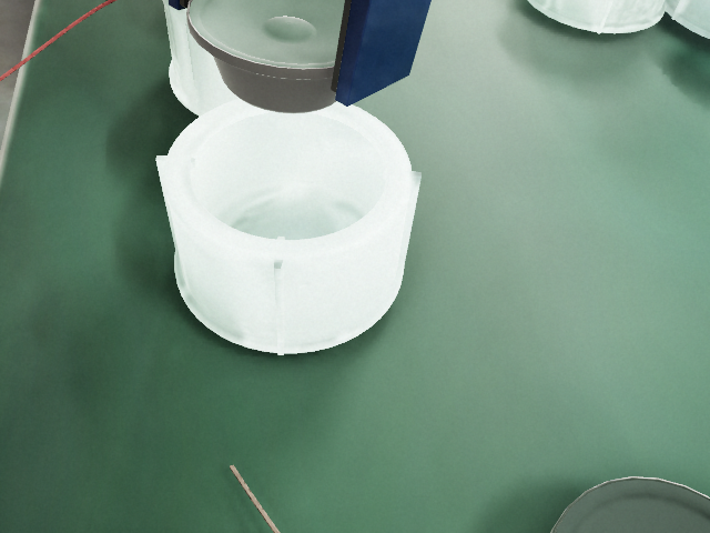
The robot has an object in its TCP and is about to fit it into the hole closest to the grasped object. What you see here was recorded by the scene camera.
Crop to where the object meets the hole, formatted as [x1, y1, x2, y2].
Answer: [100, 0, 480, 380]
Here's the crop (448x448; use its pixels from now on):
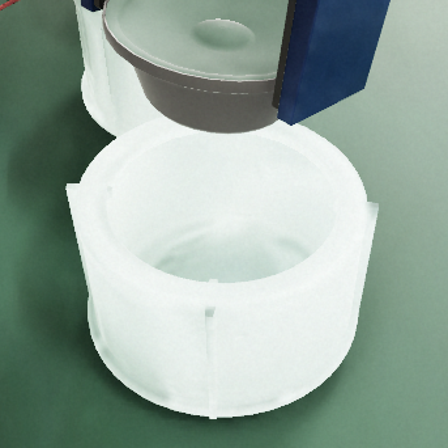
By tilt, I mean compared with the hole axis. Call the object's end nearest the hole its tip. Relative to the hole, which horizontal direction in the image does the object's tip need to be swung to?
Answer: Right
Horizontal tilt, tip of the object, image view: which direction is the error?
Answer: Left
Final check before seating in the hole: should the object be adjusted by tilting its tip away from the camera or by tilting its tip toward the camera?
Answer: It should be adjusted by tilting its tip 4° away from the camera.
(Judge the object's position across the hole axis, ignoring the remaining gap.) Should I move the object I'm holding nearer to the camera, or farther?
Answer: I should move it nearer.
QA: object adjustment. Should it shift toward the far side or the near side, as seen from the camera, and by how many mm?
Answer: Near side, 28.9 mm
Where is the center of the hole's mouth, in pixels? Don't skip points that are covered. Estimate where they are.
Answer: (223,194)
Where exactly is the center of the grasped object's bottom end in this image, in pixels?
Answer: (218,98)
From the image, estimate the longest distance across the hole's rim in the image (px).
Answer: 232 px
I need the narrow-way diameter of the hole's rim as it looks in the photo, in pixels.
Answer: 156 px
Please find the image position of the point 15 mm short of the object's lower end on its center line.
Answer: (222,38)
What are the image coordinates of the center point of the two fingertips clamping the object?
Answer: (221,42)
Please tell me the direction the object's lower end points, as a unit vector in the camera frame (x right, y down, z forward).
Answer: [-0.13, 0.68, 0.72]
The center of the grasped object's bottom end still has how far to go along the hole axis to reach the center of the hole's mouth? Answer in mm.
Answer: 4.1 mm
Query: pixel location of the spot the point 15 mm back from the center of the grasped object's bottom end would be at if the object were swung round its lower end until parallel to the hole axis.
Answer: (217,40)
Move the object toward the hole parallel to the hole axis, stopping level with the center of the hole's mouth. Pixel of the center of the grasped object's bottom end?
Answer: (219,112)
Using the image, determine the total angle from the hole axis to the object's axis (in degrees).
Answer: 6°
